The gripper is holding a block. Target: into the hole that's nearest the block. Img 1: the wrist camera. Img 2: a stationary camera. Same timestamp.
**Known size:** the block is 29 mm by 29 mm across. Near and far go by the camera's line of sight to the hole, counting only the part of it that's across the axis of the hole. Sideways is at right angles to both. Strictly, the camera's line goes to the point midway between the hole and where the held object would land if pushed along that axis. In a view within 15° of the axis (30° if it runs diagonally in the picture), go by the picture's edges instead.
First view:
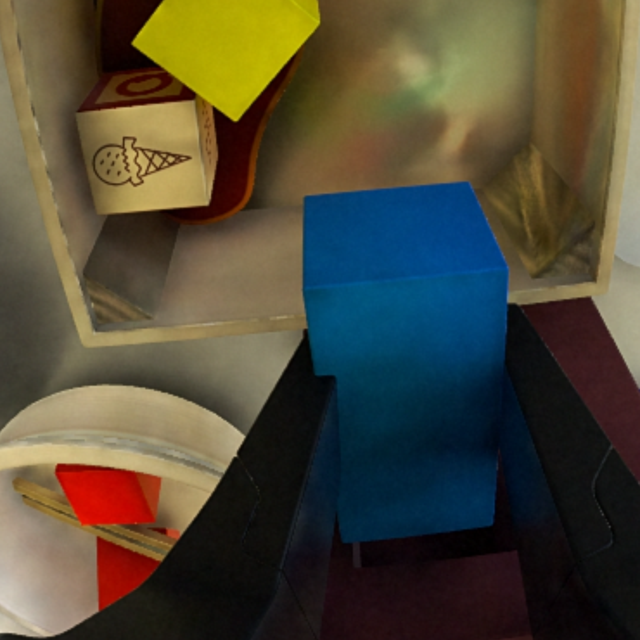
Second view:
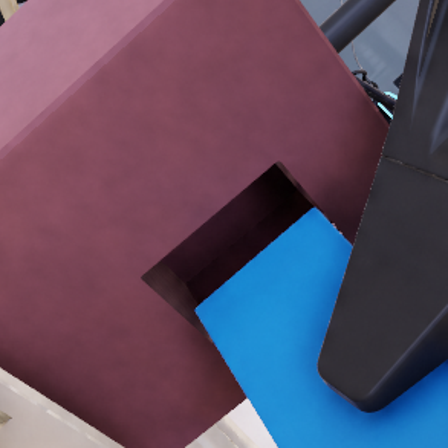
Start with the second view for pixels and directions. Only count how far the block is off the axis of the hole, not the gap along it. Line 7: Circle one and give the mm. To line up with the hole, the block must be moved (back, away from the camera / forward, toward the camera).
Forward, toward the camera, 4 mm

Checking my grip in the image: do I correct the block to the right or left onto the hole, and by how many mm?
Left, 2 mm

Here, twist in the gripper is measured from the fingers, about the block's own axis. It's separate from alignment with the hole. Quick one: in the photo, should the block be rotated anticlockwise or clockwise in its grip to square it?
It should be rotated clockwise in its grip.

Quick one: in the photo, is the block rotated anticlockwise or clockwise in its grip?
It's rotated anticlockwise in its grip.

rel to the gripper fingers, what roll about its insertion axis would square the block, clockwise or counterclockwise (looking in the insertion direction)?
clockwise
